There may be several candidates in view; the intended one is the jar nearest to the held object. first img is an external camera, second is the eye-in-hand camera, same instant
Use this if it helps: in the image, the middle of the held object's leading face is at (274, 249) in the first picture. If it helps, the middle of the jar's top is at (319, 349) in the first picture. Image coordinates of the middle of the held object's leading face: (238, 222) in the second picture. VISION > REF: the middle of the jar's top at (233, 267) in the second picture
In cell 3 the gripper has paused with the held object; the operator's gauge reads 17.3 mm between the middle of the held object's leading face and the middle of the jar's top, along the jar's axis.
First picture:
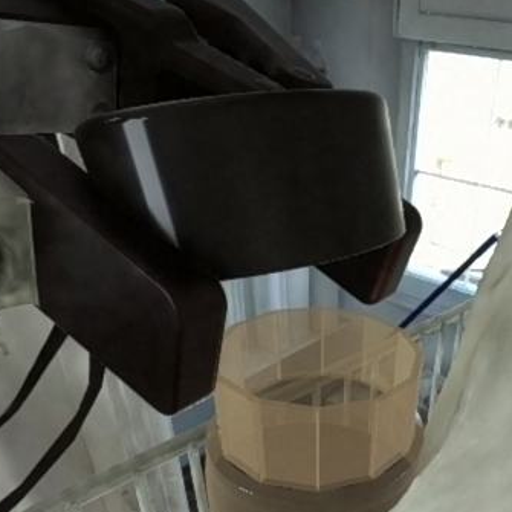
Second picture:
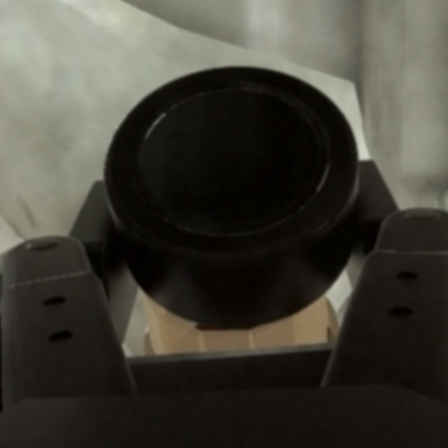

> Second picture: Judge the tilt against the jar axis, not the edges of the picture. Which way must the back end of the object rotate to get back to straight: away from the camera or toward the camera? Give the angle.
Away from the camera, 16°
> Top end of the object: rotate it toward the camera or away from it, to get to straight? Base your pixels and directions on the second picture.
Away
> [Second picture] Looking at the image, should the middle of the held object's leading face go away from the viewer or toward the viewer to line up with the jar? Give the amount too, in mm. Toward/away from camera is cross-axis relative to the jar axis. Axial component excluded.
Away, 7.6 mm
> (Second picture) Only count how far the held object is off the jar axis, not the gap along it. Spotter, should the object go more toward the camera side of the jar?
No
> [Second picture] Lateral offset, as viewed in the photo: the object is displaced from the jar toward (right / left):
Right
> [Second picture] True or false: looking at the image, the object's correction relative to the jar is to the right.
False
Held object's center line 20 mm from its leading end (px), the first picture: (240, 115)
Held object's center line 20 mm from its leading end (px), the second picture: (229, 153)
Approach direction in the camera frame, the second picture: [0.09, 0.88, 0.47]
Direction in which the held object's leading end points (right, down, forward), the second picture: [0.08, 0.71, 0.70]
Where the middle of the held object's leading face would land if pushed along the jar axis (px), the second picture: (245, 292)
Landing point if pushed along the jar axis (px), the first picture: (279, 340)
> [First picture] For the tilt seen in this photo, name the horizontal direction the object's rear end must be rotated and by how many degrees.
Right, 12°
